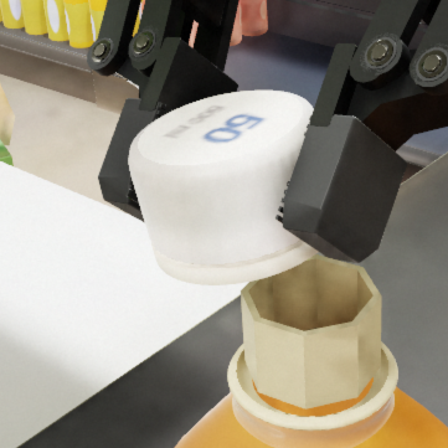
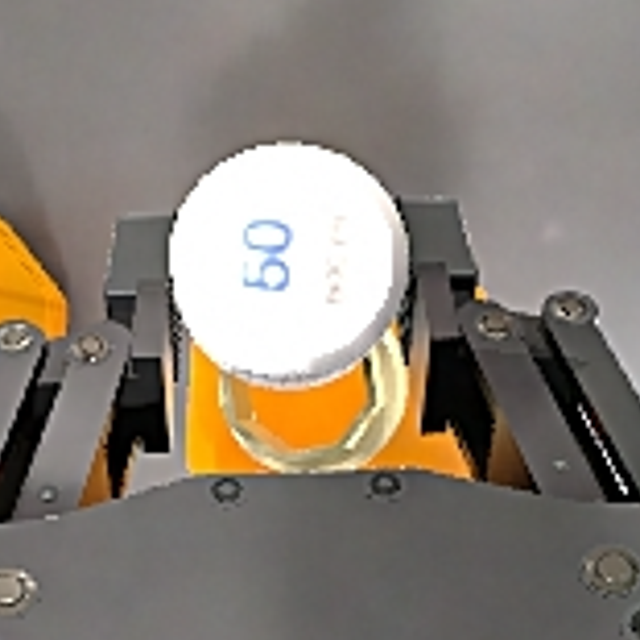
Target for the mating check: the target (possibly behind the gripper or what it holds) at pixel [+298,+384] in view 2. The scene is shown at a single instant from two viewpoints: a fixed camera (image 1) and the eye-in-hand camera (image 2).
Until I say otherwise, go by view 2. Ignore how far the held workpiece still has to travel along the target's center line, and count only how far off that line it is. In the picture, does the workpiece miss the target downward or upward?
It misses upward in the picture.
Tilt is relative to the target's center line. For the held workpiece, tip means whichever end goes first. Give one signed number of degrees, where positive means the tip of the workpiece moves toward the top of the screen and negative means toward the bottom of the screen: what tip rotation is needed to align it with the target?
4
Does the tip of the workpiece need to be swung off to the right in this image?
Yes.
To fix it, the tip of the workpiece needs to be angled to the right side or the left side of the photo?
It needs to be angled to the right side.
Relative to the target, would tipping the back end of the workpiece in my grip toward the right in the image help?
No
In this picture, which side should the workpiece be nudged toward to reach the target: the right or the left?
It should be nudged toward the left.
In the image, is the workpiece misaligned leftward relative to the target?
No
